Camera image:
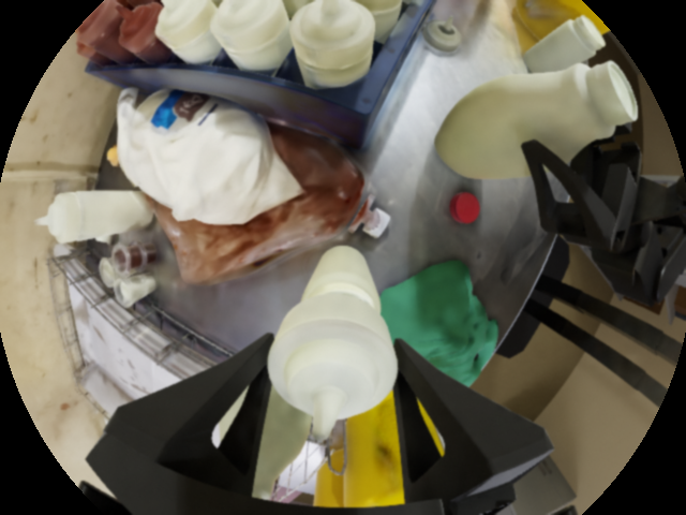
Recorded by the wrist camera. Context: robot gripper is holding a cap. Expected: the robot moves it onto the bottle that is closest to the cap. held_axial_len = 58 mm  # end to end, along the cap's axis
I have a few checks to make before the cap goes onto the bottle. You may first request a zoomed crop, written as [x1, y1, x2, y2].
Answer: [180, 200, 460, 480]
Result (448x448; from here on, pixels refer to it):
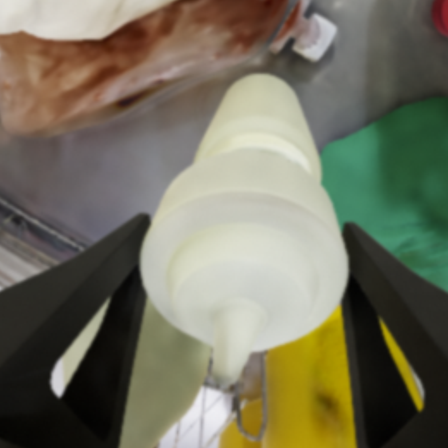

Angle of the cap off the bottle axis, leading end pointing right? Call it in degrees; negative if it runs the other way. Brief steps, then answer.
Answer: Leading end at [246, 233]
50 mm back along its center line: [237, 364]
If it were straight, that would be at [235, 363]
The difference has a component of 2.0 px right
At about 5.2 px/mm, that's 2.0 / 5.2 = 0.4 mm
Its back end leans asin(0.4 / 50) = 0° that way
Answer: 0

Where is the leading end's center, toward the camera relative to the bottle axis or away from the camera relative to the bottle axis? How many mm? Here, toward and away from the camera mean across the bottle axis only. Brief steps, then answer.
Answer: Leading end at [246, 233], bottle at [255, 206]
Gap along the axis ≈ 31.7 mm
Pushed straight on, it lands at [250, 189]
Its miss has a component of 17.4 px toward the camera
Scale that way ≈ 2.33 px/mm
Offset = 17.4 / 2.33 = 7.5 mm
Answer: toward, 7.5 mm

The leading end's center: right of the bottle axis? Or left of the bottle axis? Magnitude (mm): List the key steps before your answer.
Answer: Leading end at [246, 233], bottle at [255, 206]
Gap along the axis ≈ 31.7 mm
Pushed straight on, it lands at [250, 189]
Its miss has a component of 6.3 px left
Scale that way ≈ 2.65 px/mm
Offset = 6.3 / 2.65 = 2.4 mm
Answer: left, 2.4 mm

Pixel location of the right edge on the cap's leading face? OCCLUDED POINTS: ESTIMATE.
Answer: [335, 237]

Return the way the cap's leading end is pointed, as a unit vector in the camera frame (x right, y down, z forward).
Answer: [0.00, -0.20, 0.98]

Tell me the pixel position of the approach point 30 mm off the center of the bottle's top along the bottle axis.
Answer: [253, 251]
